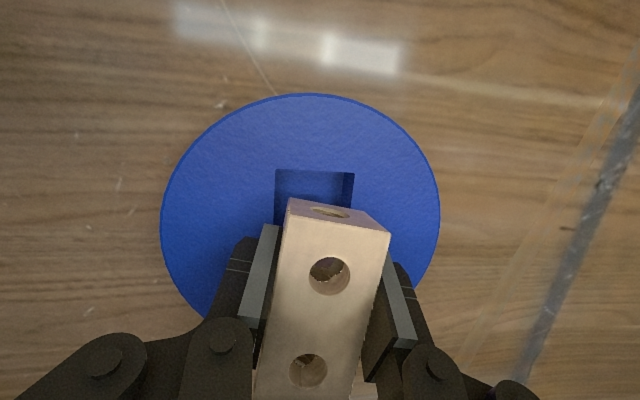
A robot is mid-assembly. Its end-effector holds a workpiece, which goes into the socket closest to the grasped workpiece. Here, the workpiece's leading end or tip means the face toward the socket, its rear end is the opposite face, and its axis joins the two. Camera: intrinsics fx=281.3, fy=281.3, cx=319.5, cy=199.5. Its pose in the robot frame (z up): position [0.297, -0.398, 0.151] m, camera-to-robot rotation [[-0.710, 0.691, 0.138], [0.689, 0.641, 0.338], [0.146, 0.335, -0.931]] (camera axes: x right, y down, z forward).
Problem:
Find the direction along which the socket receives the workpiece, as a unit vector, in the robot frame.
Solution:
[0.00, 0.00, -1.00]

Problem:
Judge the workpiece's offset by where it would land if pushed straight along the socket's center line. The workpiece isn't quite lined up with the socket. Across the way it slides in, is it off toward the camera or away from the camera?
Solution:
away

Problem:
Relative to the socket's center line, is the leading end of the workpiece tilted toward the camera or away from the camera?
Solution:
Away

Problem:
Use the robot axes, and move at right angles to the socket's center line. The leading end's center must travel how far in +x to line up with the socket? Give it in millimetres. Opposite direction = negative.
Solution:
-6.4

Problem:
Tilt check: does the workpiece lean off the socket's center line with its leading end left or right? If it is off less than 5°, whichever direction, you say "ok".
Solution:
ok

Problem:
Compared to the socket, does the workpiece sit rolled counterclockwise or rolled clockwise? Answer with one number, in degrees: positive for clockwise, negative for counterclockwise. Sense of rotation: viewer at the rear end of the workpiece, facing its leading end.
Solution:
8.1

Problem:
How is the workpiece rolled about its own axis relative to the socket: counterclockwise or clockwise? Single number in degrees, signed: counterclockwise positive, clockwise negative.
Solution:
-8.1

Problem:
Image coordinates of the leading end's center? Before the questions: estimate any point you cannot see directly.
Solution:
[311, 279]

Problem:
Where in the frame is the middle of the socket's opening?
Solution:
[310, 241]

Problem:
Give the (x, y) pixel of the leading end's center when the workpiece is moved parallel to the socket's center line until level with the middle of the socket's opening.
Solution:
[306, 257]

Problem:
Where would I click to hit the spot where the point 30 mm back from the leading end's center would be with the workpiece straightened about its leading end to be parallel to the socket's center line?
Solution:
[323, 340]
